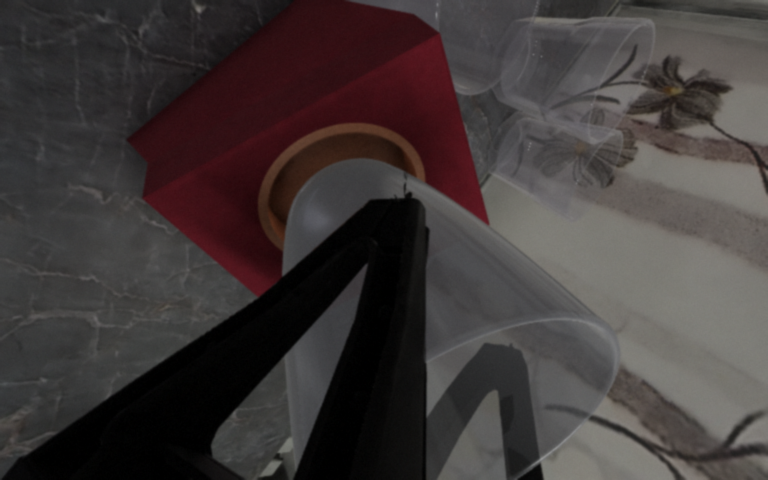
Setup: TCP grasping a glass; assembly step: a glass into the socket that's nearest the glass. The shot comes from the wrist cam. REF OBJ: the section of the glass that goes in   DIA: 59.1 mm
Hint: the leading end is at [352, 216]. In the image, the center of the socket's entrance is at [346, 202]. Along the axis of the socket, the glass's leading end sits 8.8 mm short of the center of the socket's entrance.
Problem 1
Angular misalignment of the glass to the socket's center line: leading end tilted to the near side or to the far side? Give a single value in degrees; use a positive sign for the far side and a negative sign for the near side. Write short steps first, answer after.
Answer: If it were straight, the glass would be seen about 42° from end-on
It's seen about 36° from end-on
Its tail end leans 42 - 36 = 6° to the near side, so its leading end points to the far side
Answer: 6
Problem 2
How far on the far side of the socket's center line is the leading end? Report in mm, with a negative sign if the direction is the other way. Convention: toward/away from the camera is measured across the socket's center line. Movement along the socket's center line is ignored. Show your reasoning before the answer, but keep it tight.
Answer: Leading end at [352, 216], socket at [346, 202]
Gap along the axis ≈ 8.8 mm
Pushed straight in, it lands at [347, 204]
Its miss has a component of 1.5 px to the far side
Scale that way ≈ 1.84 px/mm
Offset = 1.5 / 1.84 = 0.8 mm
Answer: 0.8
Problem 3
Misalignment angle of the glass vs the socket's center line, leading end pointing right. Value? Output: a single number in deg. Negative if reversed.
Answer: -3
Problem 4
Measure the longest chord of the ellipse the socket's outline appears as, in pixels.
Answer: 154 px
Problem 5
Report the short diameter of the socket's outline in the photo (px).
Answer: 120 px
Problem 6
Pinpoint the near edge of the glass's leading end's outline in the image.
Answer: [329, 163]
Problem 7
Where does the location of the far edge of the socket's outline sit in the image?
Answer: [367, 250]
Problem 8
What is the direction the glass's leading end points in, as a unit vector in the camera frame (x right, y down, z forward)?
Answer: [-0.34, -0.56, 0.76]
